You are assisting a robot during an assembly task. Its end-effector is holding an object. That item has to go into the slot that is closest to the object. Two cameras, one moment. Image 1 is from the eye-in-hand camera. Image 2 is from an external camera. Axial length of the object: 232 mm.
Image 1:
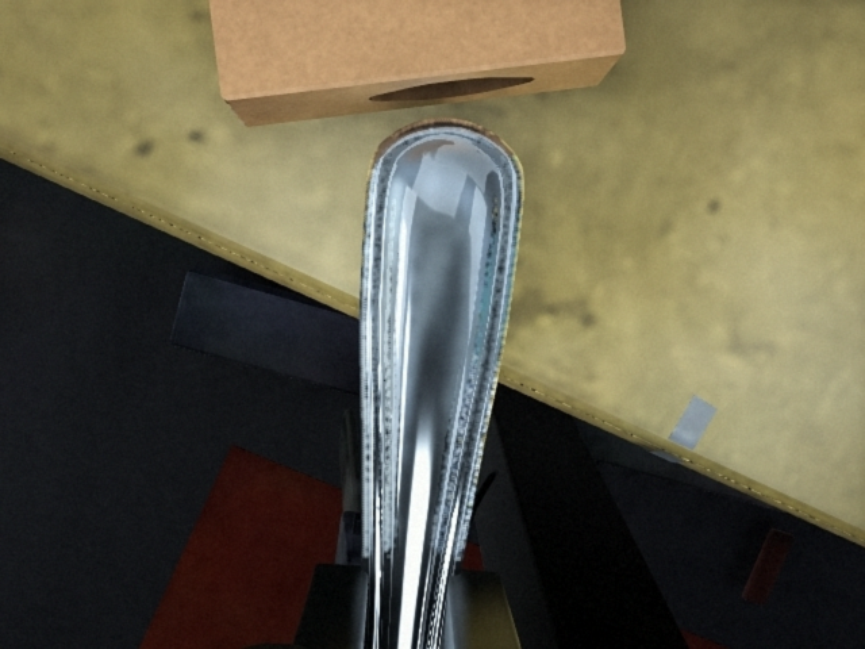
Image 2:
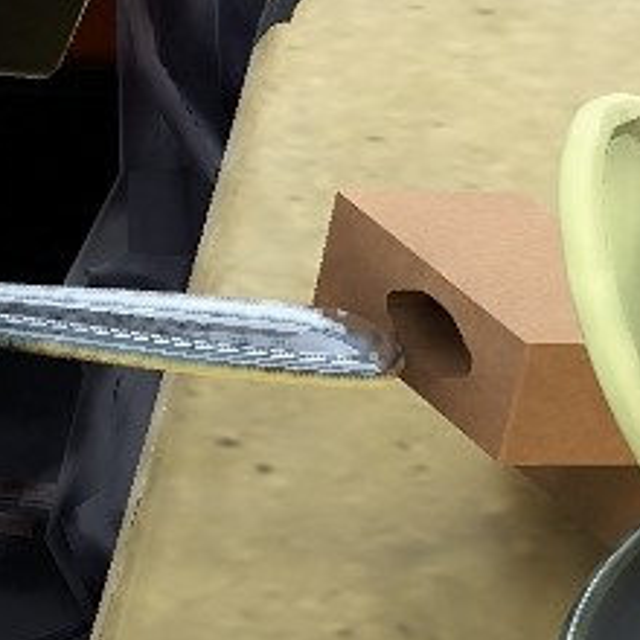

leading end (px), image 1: (452, 118)
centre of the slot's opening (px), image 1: (451, 89)
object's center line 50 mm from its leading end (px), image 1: (416, 494)
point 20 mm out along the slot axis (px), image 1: (470, 242)
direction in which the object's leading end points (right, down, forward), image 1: [0.09, -1.00, 0.00]
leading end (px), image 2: (400, 352)
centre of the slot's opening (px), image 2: (428, 333)
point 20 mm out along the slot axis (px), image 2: (284, 331)
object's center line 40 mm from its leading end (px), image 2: (82, 323)
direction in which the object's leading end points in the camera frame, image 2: [0.94, 0.09, 0.34]
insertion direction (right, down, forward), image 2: [0.85, 0.01, 0.52]
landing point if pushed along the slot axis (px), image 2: (423, 352)
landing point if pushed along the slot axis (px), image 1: (449, 94)
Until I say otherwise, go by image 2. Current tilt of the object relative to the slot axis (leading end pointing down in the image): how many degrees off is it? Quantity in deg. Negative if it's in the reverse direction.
+4
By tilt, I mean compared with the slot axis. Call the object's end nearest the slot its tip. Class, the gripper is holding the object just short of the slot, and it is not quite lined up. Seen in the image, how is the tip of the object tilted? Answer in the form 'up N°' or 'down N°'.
down 4°
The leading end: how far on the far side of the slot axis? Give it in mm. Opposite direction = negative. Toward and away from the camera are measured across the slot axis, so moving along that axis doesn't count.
+1
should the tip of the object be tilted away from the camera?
yes
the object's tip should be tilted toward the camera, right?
no
